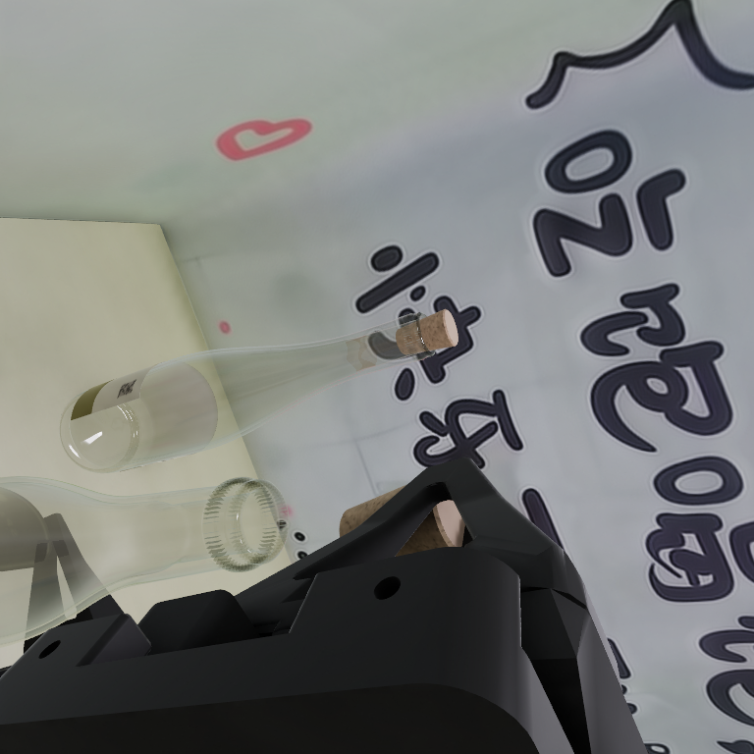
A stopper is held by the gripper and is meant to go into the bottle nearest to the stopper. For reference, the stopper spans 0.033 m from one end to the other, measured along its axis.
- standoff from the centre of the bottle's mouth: 33.9 mm
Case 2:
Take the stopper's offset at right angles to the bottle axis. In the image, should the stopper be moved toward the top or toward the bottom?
Top
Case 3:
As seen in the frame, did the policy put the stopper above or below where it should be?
Below
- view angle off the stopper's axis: 58.4°
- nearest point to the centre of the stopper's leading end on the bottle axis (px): [350, 507]
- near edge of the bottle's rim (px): [243, 522]
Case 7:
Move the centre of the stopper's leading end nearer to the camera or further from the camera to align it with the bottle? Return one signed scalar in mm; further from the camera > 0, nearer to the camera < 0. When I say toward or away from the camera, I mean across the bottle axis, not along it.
0.1
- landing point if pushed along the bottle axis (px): [267, 547]
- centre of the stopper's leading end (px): [353, 536]
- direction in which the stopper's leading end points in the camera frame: [-0.85, 0.35, 0.40]
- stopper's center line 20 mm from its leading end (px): [410, 521]
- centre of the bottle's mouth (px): [265, 519]
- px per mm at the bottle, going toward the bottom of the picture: 3.0
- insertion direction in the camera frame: [-0.88, 0.24, 0.42]
